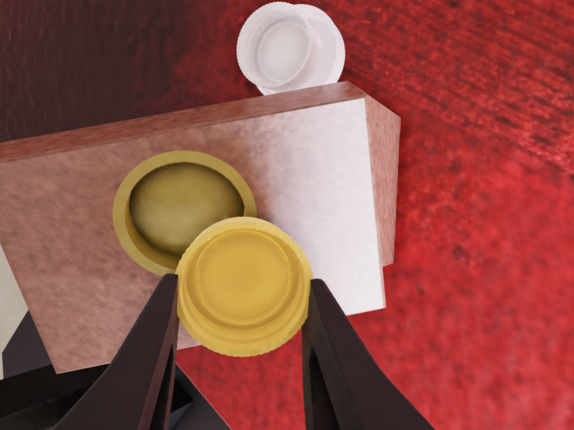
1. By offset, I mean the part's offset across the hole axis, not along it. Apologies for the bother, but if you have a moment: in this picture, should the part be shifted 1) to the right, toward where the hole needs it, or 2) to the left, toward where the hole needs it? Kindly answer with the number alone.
2

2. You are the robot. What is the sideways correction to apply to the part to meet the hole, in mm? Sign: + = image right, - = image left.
-14.9 mm

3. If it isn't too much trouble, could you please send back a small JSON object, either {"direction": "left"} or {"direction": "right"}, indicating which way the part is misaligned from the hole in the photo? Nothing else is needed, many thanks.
{"direction": "right"}

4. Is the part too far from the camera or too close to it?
Too far from the camera, by 7.0 mm.

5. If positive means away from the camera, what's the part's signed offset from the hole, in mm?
+7.0 mm

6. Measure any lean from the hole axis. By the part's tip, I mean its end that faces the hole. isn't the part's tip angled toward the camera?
no
